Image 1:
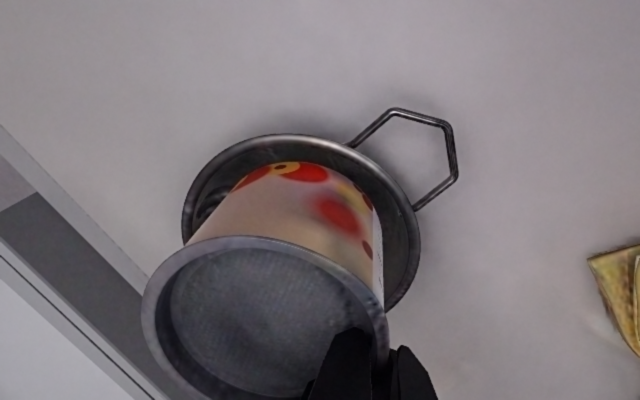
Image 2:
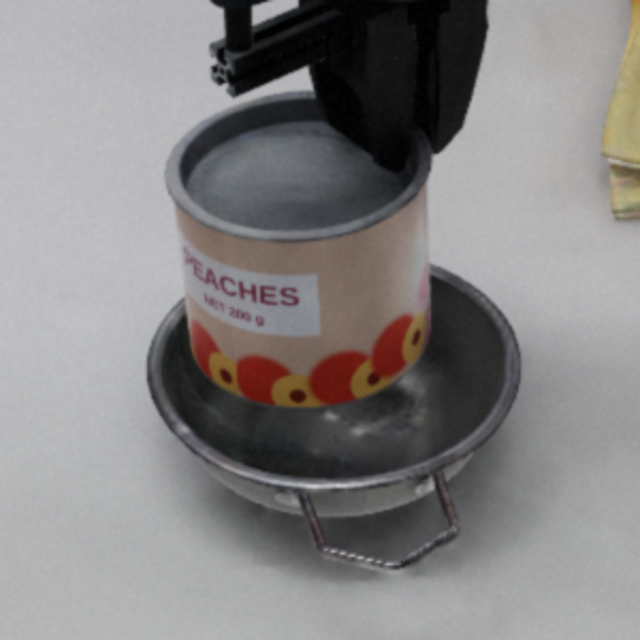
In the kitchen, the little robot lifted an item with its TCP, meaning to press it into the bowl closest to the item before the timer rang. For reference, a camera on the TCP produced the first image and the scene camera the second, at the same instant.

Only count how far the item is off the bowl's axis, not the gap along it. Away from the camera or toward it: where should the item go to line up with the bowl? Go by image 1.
Away from it
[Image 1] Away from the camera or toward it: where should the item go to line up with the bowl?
Away from it
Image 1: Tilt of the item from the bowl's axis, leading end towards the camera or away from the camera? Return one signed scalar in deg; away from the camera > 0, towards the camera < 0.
3
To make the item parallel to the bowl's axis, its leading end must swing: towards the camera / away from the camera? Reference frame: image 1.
Towards
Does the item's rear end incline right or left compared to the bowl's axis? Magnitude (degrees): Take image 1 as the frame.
Left, 1 degree
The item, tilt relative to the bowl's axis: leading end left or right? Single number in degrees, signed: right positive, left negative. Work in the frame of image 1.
1
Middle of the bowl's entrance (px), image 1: [296, 249]
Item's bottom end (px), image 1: [300, 237]
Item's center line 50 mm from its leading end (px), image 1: [268, 330]
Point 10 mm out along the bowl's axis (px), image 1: [292, 264]
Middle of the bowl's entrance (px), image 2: [332, 360]
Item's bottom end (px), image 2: [309, 333]
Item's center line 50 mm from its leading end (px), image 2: [299, 179]
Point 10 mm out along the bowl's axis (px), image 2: [332, 331]
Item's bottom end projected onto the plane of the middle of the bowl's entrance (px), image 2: [309, 343]
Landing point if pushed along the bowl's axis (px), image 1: [301, 232]
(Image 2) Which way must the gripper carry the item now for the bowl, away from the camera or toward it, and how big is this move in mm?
Toward the camera, 6.9 mm.
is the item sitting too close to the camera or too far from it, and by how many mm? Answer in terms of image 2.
too far from the camera, 6.9 mm
